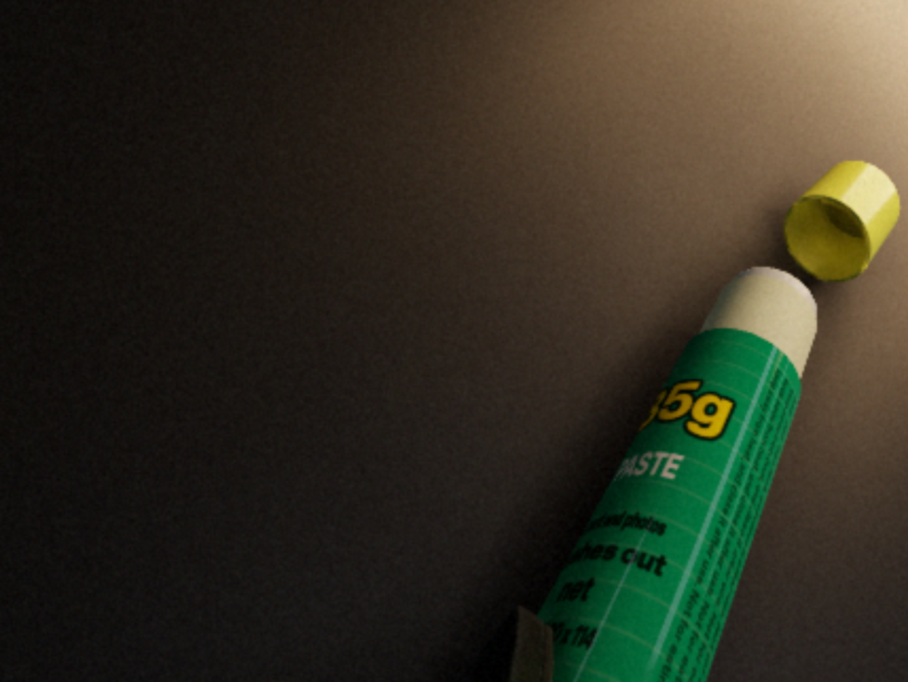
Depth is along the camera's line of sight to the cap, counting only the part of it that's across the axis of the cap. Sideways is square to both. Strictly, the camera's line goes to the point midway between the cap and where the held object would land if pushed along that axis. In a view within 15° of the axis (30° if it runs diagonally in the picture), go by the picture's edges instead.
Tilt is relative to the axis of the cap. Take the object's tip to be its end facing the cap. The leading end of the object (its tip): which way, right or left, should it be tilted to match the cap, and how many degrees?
Right, 13°
